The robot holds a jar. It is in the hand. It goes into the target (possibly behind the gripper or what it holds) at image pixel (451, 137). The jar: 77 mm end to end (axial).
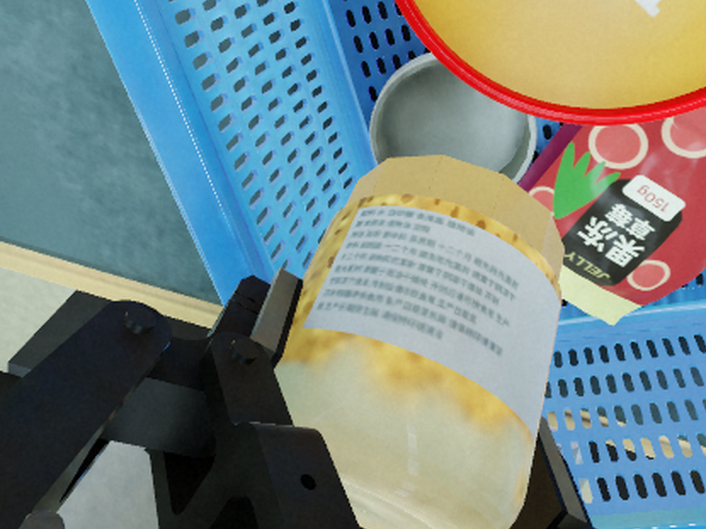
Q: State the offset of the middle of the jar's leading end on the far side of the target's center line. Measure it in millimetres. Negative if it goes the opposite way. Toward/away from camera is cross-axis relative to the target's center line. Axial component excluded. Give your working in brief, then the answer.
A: Leading end at [453, 229], target at [451, 137]
Gap along the axis ≈ 82.4 mm
Pushed straight in, it lands at [457, 127]
Its miss has a component of 10.6 px closer to the camera
Scale that way ≈ 2.22 px/mm
Offset = 10.6 / 2.22 = 4.8 mm
=> -4.8
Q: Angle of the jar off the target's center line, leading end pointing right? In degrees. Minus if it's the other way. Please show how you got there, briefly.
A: Leading end at [453, 229]
50 mm back along its center line: [398, 390]
If it were straight, that would be at [449, 347]
The difference has a component of 50.6 px left
At about 4.33 px/mm, that's 50.6 / 4.33 = 11.7 mm
Its back end leans asin(11.7 / 50) = 14° that way, so its leading end points right
=> 14
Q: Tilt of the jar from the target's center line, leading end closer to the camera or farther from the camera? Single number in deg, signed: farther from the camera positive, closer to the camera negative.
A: -24
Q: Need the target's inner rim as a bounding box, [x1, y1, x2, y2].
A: [375, 62, 530, 205]
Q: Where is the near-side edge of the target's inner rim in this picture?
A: [455, 62]
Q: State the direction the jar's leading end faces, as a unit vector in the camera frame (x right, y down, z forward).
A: [0.34, -0.71, 0.61]
